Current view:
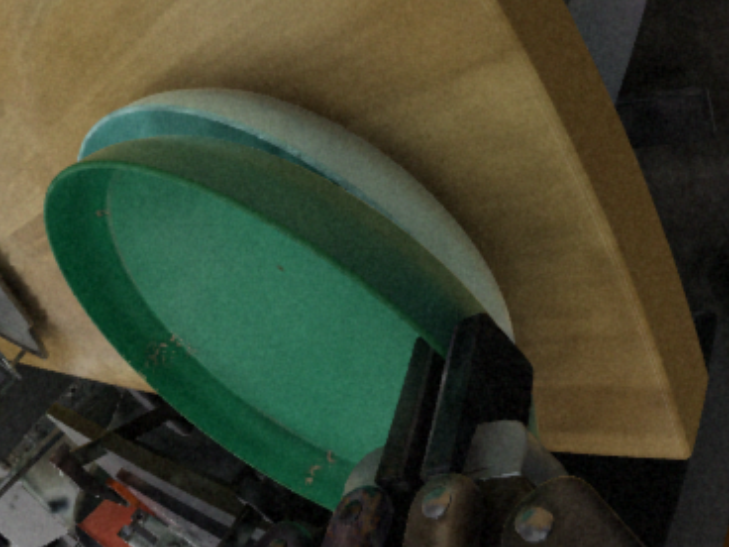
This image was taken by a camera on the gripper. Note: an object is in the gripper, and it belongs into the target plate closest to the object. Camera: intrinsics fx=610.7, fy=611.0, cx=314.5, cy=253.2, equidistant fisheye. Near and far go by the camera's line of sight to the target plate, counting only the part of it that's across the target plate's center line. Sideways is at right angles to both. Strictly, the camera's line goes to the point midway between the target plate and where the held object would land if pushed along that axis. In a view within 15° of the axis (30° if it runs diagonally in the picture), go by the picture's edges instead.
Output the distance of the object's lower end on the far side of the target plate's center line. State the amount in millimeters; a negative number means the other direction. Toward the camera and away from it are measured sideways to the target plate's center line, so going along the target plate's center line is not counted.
-12.8
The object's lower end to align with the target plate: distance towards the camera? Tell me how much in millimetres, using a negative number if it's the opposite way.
-12.8
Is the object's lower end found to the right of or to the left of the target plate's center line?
right
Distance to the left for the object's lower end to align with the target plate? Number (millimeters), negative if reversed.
11.3
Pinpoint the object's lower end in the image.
[295, 341]
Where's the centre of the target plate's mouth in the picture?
[264, 329]
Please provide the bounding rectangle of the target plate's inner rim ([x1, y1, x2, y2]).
[79, 113, 504, 476]
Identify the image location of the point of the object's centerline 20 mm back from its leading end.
[262, 386]
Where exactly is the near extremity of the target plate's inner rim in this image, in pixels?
[354, 196]
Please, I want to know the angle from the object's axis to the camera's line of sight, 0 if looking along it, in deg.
65 deg
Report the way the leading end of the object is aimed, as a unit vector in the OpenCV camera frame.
[0.52, -0.67, 0.53]
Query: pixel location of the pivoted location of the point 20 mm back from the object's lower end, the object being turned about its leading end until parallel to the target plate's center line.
[262, 386]
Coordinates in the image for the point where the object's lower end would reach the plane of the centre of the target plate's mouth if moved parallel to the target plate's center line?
[299, 336]
